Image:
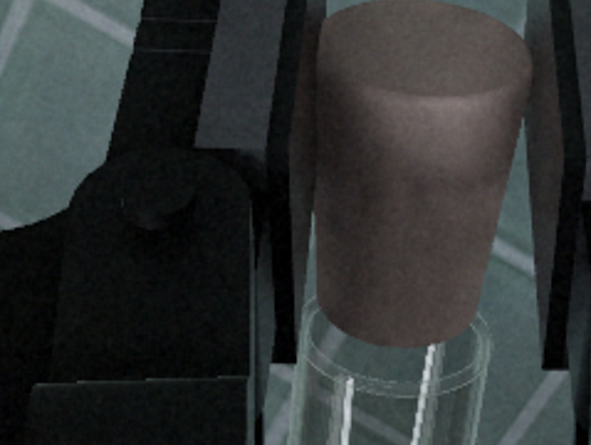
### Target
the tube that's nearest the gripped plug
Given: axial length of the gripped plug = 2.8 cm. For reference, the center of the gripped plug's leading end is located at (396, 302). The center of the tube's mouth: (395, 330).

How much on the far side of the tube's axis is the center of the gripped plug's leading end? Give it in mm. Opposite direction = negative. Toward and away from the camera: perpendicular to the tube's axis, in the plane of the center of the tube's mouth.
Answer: -2
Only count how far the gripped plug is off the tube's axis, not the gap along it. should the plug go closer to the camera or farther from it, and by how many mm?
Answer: farther from the camera, 2 mm
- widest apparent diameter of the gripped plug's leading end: 162 px
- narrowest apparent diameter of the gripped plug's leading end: 93 px
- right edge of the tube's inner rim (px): (480, 340)
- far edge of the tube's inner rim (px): (400, 285)
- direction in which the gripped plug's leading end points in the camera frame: [-0.11, 0.82, 0.57]
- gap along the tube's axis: 4 mm
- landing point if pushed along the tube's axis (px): (392, 339)
